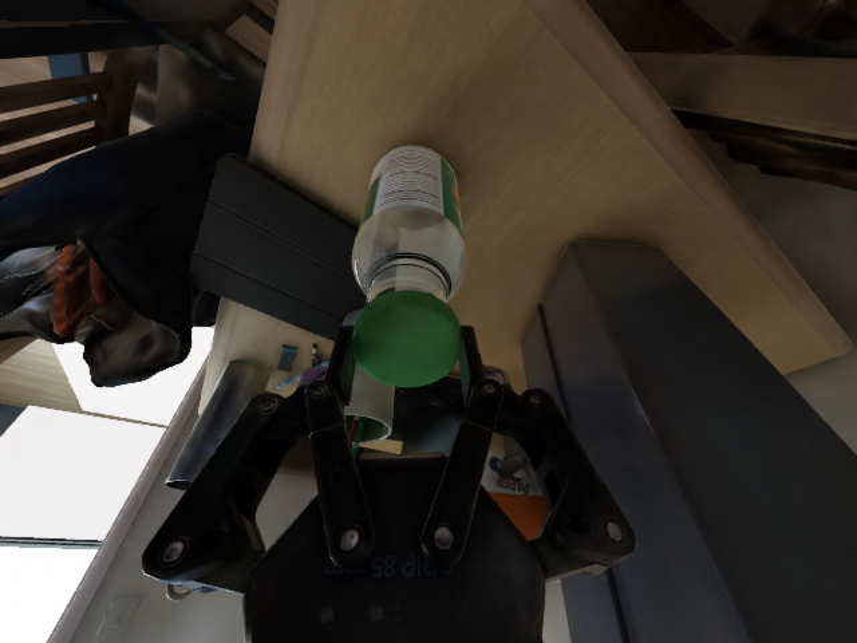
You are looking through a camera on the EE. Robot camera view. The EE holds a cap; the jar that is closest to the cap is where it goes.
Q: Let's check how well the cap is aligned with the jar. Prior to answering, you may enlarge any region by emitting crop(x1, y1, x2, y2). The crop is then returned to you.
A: crop(320, 220, 510, 410)
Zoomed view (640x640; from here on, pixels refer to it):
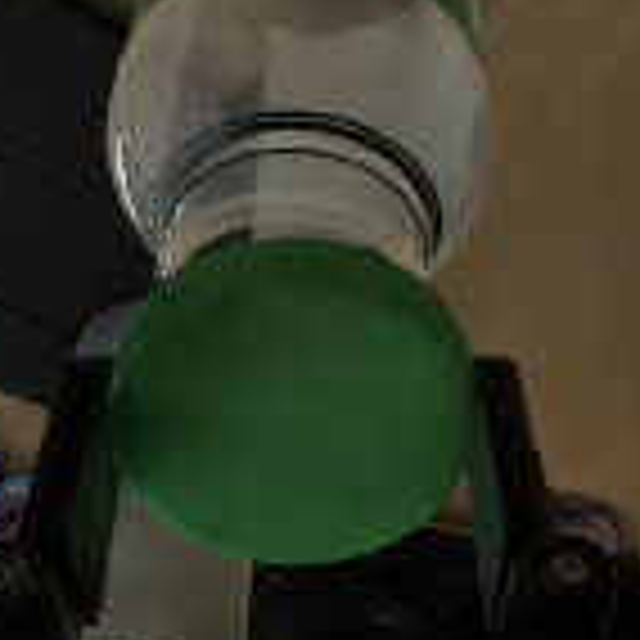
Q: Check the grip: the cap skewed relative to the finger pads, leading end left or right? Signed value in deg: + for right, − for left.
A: 0
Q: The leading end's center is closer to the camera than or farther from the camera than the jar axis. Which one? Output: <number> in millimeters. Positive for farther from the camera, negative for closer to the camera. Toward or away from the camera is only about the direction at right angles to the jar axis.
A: -3.1
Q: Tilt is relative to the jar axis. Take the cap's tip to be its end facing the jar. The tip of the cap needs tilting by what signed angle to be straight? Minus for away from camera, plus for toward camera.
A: +14°
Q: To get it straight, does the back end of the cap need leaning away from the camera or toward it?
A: Away from the camera
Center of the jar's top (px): [292, 314]
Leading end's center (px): [296, 393]
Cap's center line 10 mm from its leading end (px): [294, 432]
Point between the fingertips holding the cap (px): [297, 376]
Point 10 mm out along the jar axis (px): [289, 357]
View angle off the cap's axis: 39°
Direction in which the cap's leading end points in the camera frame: [-0.03, -0.58, 0.81]
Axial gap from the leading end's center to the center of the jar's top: 20.2 mm
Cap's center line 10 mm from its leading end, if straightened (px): [293, 442]
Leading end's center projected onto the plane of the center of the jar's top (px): [300, 303]
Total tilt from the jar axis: 14°
